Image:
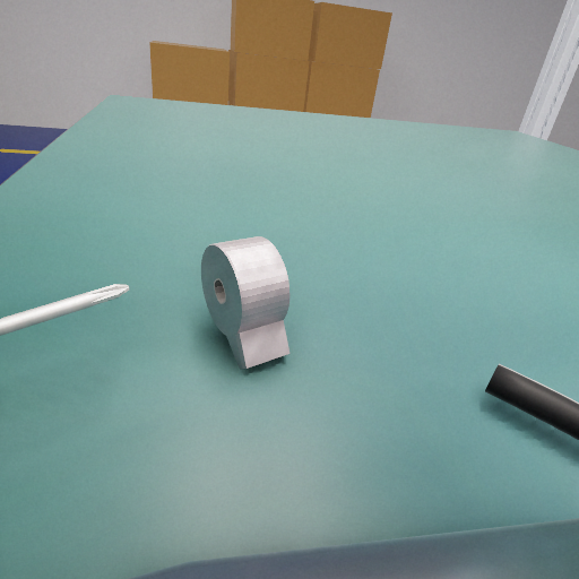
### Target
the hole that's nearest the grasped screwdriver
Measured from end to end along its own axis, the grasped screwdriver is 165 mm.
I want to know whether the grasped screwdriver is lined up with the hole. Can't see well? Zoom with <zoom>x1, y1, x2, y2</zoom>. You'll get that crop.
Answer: <zoom>0, 90, 290, 380</zoom>
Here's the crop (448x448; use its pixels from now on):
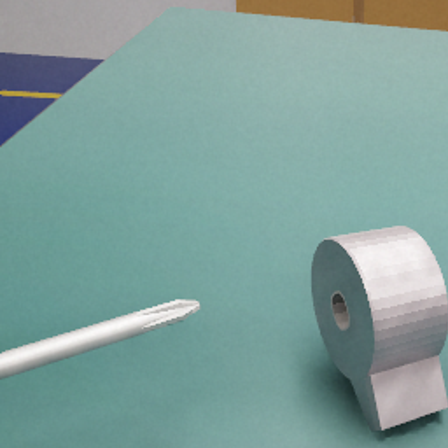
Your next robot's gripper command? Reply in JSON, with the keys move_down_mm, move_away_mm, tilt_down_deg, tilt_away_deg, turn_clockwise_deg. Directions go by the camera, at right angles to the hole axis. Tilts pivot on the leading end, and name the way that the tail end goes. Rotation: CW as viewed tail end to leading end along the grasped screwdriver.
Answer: {"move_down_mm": 7.4, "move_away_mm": 6.3, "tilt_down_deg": -6, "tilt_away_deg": 3, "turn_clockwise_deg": 0}
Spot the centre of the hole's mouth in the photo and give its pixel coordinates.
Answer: (340, 310)
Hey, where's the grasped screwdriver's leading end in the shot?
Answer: (198, 304)
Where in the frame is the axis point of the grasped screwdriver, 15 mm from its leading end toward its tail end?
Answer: (115, 330)
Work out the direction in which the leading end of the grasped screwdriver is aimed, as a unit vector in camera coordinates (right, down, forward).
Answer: [0.77, -0.31, 0.56]
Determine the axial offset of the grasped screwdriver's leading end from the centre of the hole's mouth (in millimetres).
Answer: 30.4
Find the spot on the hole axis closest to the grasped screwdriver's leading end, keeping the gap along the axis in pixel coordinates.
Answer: (201, 342)
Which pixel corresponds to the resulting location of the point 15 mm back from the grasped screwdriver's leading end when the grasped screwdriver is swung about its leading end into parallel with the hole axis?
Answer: (112, 321)
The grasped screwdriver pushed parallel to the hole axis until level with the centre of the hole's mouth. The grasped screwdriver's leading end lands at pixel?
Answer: (343, 276)
